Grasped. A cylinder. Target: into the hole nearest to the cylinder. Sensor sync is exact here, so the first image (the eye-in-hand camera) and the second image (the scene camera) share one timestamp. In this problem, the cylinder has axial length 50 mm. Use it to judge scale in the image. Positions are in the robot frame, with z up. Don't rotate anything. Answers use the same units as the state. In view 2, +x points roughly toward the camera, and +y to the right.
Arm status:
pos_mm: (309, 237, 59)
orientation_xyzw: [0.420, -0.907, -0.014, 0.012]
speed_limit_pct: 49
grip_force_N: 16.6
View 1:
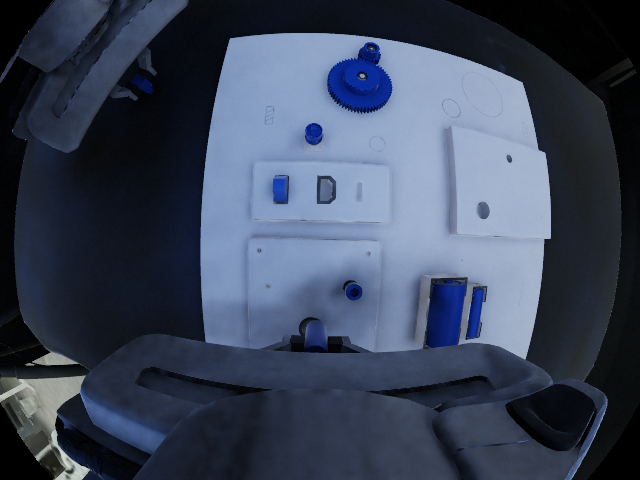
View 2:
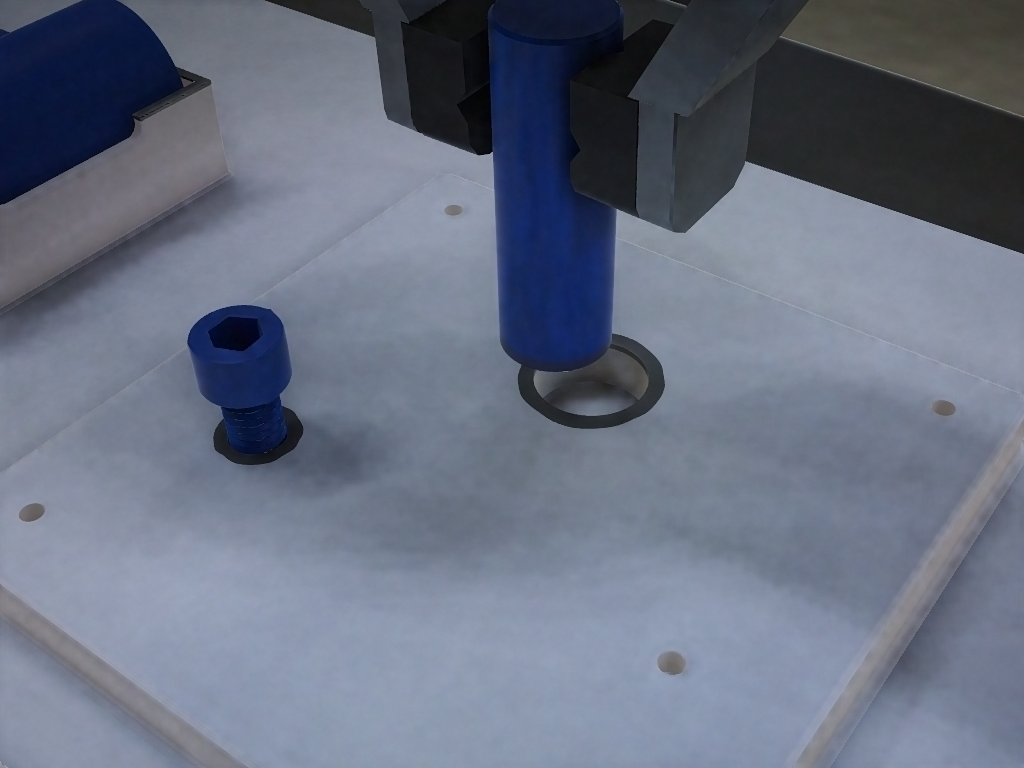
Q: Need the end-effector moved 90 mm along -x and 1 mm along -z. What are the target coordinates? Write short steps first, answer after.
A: Now at (309, 237, 59)
Move by (-90, 0, -1)
x: 309 - 90 = 219
y: 237 + 0 = 237
z: 59 - 1 = 58
So: (219, 237, 58)
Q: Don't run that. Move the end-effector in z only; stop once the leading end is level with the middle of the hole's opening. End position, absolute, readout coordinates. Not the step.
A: (309, 237, 51)
